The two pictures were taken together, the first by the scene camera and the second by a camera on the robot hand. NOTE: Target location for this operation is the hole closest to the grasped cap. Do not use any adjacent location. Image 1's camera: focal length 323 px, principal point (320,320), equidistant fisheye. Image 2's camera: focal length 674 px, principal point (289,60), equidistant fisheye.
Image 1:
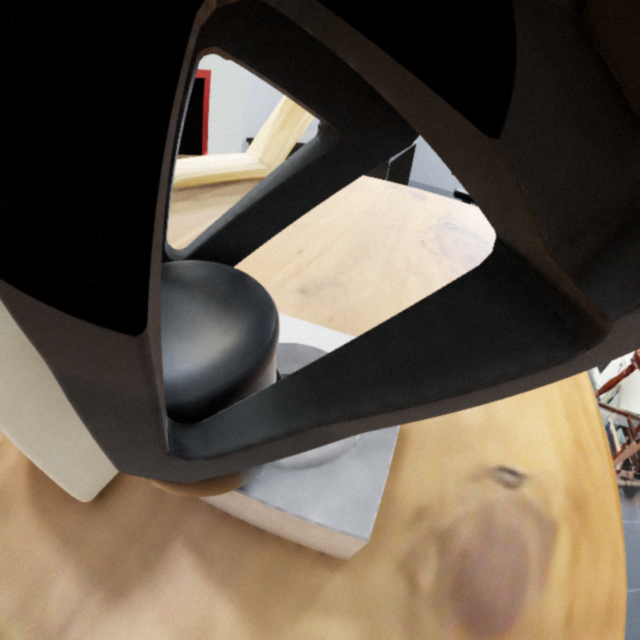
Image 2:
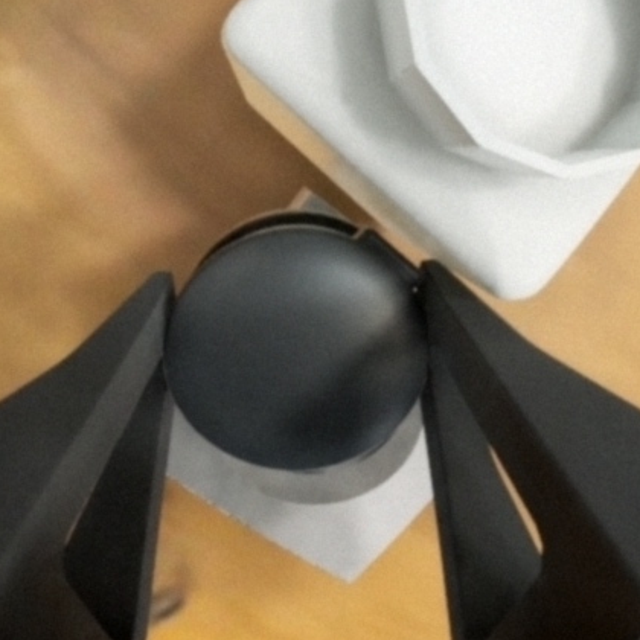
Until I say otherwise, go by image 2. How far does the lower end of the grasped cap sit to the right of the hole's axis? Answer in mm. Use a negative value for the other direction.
-0.1
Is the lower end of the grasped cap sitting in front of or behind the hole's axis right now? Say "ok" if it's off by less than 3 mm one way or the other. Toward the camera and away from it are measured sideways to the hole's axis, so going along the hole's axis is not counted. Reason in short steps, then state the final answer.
Image 2: leading end at (296,313), hole at (319,418)
Image 1: leading end at (201,417), hole at (290,397)
Let g be the gap along the axis, d the offset away from image 2's camera, and s the offset to the right in image 2
s ≈ -0.1 mm
In image 2 it looks -22.2 mm out along the axis: 0.39 g + 0.92 d = -22.2
In image 1 it looks -7.6 mm out along the axis: 0.61 g + 0.38 d + 0.7 s = -7.6
Solving: g = 3.7 mm, d = -25.7 mm
=> In front
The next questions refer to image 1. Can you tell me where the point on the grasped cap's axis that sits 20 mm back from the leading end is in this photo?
(186,365)
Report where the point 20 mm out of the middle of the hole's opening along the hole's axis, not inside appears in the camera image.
(293,346)
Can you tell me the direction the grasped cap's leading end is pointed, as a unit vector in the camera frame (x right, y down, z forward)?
[-0.10, 0.78, 0.62]
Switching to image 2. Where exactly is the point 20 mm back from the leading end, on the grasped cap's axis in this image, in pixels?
(301,339)
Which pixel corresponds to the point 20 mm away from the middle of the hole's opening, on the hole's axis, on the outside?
(327,457)
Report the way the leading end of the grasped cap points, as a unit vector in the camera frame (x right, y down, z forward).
[-0.04, 0.14, 0.99]
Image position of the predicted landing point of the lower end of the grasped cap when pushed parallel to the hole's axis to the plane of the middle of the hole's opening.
(295,309)
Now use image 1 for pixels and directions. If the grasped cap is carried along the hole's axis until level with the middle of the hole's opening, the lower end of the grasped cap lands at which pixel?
(203,425)
